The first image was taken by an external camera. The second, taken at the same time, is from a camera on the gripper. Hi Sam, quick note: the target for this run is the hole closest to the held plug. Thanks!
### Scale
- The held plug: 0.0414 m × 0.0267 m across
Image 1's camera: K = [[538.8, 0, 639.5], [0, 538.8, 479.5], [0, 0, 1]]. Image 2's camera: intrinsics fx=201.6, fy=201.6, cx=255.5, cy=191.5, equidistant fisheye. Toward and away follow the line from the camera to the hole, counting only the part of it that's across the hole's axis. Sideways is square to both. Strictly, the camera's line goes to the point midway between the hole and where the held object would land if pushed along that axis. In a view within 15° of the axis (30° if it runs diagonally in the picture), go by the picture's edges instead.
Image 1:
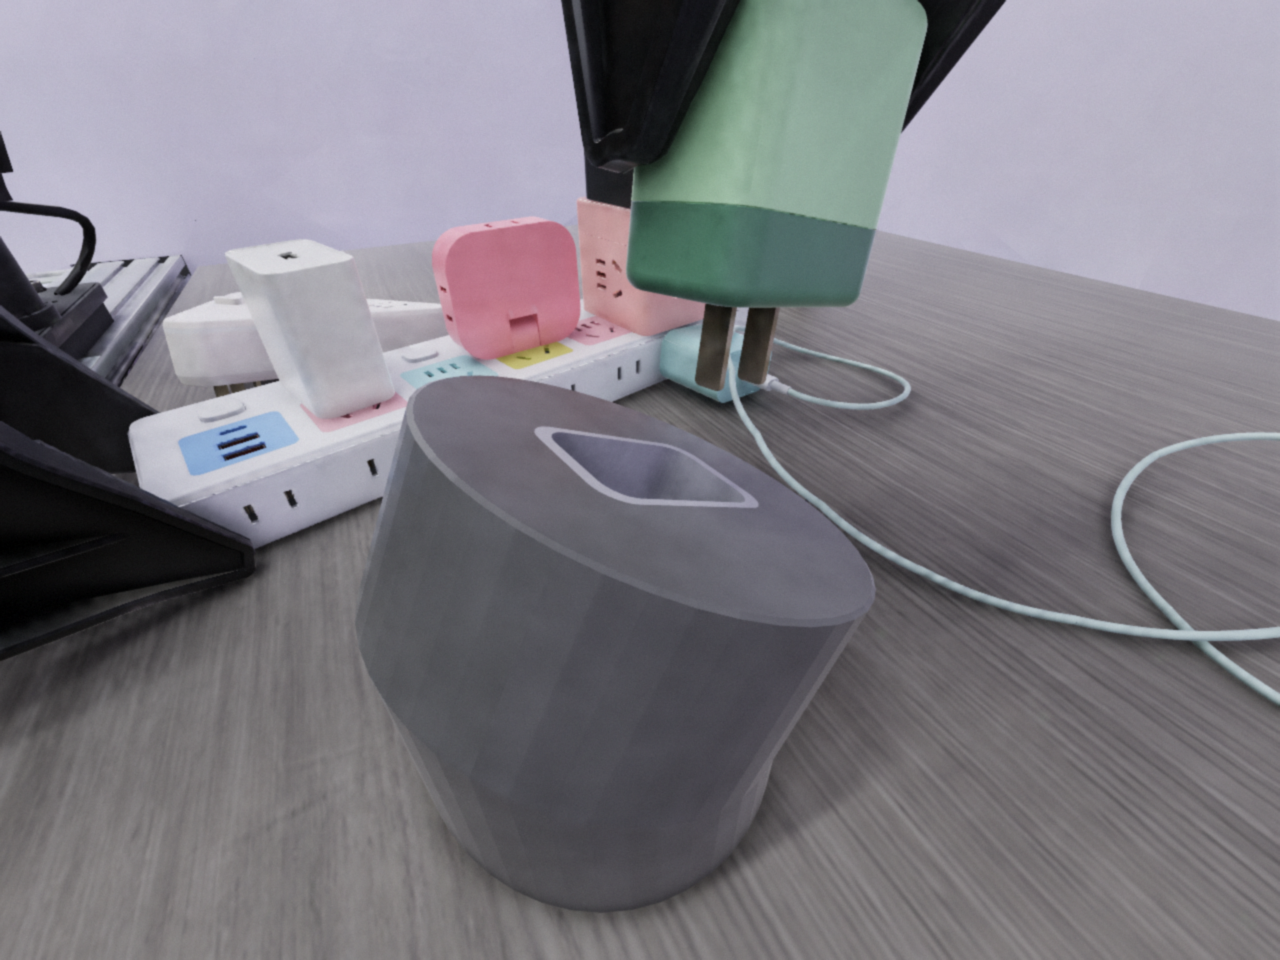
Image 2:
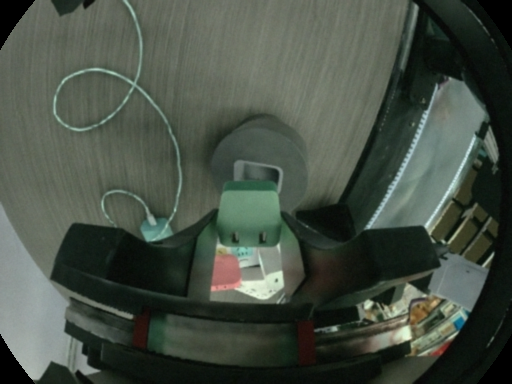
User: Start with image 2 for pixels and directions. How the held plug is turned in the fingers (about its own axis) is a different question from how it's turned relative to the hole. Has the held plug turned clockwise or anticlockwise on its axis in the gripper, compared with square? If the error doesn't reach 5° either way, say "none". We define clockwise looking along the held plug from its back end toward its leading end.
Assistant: none

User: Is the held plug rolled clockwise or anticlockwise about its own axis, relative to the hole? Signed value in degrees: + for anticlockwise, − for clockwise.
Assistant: 3

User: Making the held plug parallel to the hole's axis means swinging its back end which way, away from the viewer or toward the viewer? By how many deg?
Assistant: toward, 1°

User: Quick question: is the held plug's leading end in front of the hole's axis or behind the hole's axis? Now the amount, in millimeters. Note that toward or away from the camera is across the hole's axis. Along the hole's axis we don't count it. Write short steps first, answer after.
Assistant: Image 2: leading end at (250, 180), hole at (257, 177)
Image 1: leading end at (730, 384), hole at (653, 468)
Let g be the gap along the axis, d the offset away from image 2's camera, and s the offset to the right in image 2
s ≈ -3.9 mm
In image 2 it looks 4.8 mm out along the axis: 0.52 g + 0.86 d + 0.02 s = 4.8
In image 1 it looks 20.7 mm out along the axis: 0.96 g + 0.26 d - 0.13 s = 20.7
Solving: g = 23.3 mm, d = -8.4 mm
=> in front, 8.4 mm
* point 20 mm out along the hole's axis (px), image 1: (690, 382)
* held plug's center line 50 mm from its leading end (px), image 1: (783, 70)
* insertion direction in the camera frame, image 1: [-0.37, 0.87, 0.32]
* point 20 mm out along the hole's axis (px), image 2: (251, 188)
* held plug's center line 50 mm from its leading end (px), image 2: (249, 224)
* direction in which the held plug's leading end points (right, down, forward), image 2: [0.00, -0.64, 0.77]
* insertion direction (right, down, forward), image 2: [0.26, -0.51, 0.82]
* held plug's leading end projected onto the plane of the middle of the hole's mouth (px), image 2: (257, 169)
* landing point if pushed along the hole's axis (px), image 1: (682, 489)
